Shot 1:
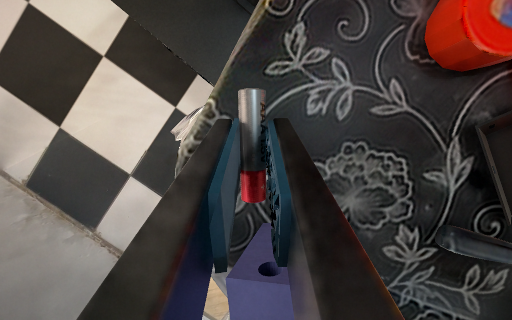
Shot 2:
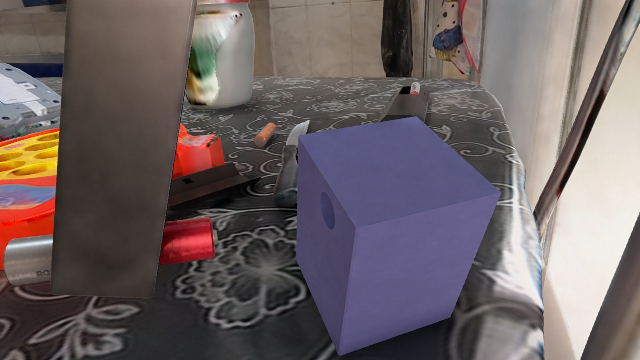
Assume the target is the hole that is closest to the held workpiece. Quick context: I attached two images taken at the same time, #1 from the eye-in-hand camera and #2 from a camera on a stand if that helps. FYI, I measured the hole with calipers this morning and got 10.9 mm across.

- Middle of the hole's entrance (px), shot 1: (270, 268)
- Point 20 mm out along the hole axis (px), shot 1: (266, 224)
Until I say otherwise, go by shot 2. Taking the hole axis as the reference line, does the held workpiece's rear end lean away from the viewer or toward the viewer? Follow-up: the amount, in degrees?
Away, 2°
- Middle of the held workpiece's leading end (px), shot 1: (253, 201)
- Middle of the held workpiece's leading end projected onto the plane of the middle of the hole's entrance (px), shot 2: (332, 210)
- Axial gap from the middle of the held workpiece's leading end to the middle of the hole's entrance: 31.3 mm
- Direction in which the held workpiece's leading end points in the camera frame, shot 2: [0.96, -0.09, 0.27]
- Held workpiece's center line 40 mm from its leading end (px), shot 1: (252, 101)
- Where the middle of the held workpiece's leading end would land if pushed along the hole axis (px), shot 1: (260, 272)
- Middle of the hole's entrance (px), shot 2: (327, 210)
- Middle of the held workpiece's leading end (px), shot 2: (217, 236)
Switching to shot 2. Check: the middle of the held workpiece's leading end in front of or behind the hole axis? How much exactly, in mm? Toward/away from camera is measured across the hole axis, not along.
In front, 4.8 mm
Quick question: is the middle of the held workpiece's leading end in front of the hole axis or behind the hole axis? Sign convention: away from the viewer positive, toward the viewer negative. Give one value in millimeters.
-4.8
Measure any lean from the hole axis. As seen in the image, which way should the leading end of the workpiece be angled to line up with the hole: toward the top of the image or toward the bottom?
top
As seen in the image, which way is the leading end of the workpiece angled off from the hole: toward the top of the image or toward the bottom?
bottom
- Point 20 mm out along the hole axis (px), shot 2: (258, 226)
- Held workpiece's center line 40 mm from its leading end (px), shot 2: (34, 259)
